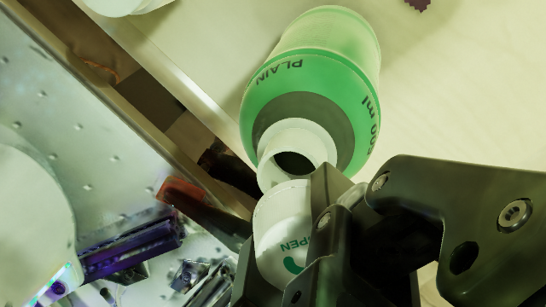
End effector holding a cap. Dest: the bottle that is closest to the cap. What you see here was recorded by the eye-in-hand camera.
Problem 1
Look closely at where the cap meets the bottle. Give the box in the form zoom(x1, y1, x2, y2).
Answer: zoom(220, 107, 420, 307)
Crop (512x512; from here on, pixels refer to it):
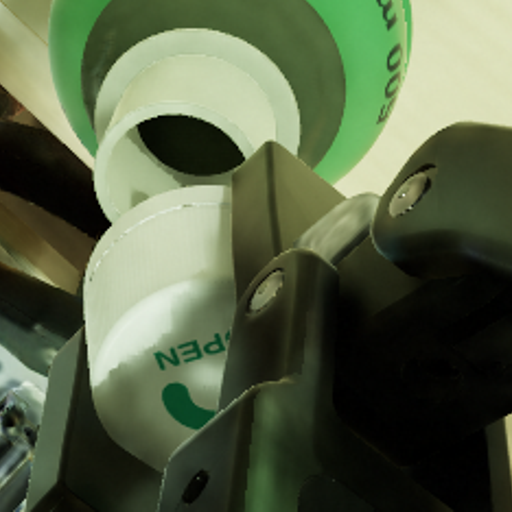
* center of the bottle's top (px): x=177, y=181
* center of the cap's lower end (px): x=203, y=288
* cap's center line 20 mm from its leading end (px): x=218, y=382
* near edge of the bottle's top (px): x=199, y=104
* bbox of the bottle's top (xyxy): [93, 101, 263, 258]
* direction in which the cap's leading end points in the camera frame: [-0.05, -0.45, 0.89]
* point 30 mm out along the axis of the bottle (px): x=144, y=282
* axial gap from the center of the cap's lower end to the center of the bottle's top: 27 mm
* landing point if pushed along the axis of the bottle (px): x=226, y=197
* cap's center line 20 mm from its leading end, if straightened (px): x=182, y=372
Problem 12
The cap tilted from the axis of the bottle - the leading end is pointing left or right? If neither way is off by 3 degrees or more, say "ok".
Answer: left
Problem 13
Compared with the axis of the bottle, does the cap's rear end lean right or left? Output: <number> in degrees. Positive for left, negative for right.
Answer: -13
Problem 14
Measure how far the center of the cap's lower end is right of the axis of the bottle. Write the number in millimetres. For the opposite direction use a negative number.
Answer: 7
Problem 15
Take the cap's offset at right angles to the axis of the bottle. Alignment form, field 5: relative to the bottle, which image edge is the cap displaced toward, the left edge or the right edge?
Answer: Right edge
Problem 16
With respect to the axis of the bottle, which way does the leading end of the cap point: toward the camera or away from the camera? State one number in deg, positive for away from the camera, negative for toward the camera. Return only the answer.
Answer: -1
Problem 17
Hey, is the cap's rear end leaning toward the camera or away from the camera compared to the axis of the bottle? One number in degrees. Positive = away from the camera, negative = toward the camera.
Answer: 1
